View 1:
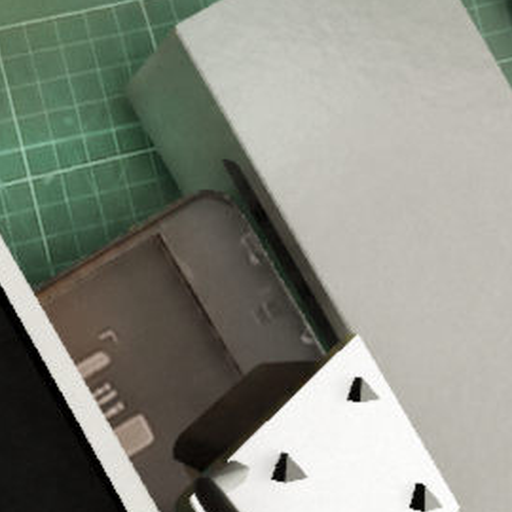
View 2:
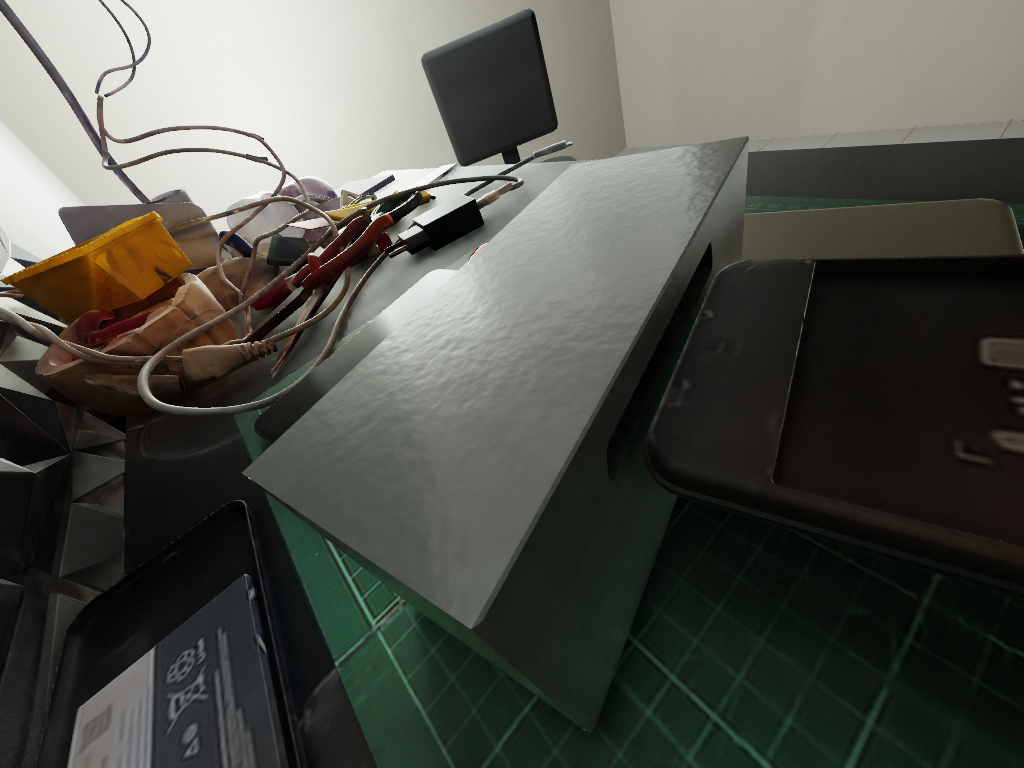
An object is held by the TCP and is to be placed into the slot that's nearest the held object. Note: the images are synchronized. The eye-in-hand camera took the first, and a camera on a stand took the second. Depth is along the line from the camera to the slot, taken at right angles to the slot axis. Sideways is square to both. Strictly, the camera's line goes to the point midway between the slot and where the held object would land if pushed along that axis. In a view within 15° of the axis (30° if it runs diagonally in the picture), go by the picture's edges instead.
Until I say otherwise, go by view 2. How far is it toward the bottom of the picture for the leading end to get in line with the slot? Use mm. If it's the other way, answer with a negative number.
-2

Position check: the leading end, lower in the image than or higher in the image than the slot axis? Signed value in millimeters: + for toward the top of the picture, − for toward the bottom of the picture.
-2

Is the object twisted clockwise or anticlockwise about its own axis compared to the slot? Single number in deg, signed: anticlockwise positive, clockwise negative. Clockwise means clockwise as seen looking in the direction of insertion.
0.6

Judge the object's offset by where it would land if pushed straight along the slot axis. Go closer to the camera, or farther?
Closer.

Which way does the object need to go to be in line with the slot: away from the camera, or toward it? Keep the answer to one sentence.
It needs to go toward the camera.

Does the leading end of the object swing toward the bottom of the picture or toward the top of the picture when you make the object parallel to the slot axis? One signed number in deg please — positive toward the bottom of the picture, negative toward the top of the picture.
-0.7

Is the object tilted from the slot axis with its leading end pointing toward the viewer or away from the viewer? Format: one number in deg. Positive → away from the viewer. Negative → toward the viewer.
-0.1
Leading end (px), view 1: (293, 296)
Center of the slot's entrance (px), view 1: (302, 288)
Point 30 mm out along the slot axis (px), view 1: (195, 354)
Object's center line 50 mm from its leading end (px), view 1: (119, 405)
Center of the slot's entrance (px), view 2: (670, 339)
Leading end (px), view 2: (681, 351)
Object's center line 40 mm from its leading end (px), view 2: (928, 376)
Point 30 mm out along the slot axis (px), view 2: (847, 356)
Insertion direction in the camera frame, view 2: [-0.80, -0.17, 0.57]
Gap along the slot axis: 1 mm
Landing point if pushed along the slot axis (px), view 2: (674, 350)
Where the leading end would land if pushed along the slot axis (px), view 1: (298, 293)
